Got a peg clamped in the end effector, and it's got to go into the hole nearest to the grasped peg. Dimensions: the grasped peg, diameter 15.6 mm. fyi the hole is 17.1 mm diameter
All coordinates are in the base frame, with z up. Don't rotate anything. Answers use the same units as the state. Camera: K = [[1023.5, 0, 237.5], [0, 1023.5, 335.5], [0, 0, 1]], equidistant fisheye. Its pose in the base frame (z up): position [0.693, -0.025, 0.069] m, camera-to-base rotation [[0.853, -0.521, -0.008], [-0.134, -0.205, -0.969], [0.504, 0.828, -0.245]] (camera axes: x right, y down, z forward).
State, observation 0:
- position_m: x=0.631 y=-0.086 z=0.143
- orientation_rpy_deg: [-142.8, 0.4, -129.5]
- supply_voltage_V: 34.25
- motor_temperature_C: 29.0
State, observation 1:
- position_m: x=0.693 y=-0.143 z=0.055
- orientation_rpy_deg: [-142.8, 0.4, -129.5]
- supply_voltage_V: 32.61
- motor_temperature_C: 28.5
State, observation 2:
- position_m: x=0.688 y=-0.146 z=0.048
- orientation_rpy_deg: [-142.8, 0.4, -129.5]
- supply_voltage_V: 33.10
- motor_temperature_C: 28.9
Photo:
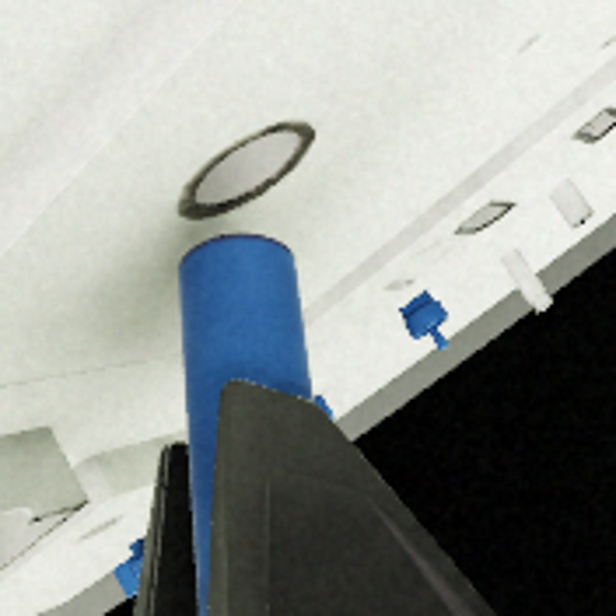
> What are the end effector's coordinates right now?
x=0.688 y=-0.146 z=0.048
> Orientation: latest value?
[-142.8, 0.4, -129.5]
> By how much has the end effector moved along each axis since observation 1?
x=-0.005 y=-0.003 z=-0.007
